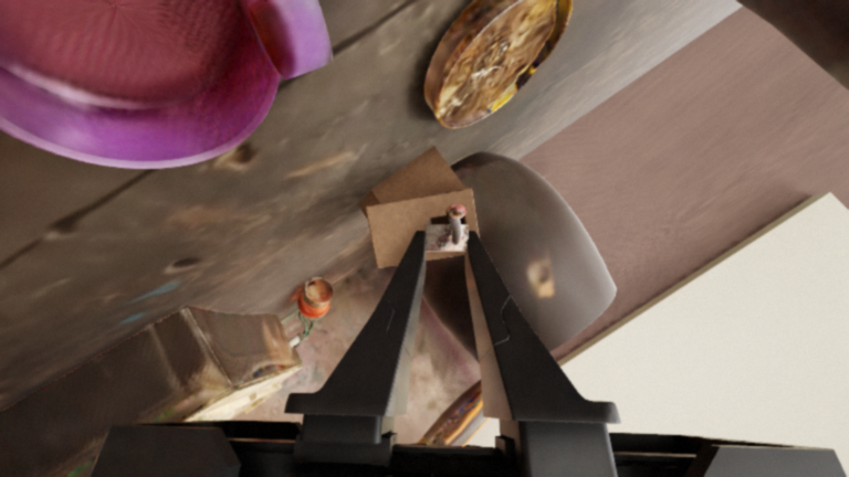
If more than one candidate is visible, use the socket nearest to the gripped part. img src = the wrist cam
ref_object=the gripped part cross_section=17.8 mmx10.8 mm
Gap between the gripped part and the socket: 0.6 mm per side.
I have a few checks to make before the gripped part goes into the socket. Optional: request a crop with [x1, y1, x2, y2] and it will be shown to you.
[350, 200, 480, 330]
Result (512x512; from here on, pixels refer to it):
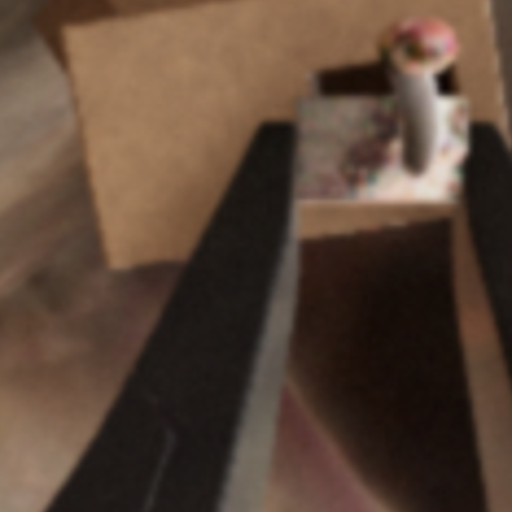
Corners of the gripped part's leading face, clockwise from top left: [297, 106], [457, 107], [457, 204], [296, 203]
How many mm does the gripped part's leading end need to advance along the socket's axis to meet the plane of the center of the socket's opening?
Can't tell exactly when looking along the axis: roughly 14 to 32 mm. A look from the side would help.
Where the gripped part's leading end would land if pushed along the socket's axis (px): [376, 128]
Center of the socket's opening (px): [387, 105]
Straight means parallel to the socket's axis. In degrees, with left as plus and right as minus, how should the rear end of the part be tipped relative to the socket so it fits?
+3°
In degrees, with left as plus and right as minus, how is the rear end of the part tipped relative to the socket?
-3°
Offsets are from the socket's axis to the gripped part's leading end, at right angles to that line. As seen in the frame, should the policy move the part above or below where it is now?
Above
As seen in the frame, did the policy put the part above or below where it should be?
Below
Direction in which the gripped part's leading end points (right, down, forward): [0.01, 0.08, 1.00]
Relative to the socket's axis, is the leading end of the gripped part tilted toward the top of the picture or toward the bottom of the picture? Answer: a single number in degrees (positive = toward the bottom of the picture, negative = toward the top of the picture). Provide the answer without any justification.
13
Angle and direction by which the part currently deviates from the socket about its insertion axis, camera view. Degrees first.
10° clockwise
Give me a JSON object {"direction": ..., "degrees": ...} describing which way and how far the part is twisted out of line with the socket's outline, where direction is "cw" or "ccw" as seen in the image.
{"direction": "cw", "degrees": 10}
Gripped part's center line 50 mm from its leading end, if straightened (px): [378, 254]
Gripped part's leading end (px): [376, 155]
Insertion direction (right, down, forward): [0.06, -0.14, 0.99]
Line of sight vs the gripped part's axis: 5°
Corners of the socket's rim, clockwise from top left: [307, 72], [452, 48], [466, 138], [323, 162]
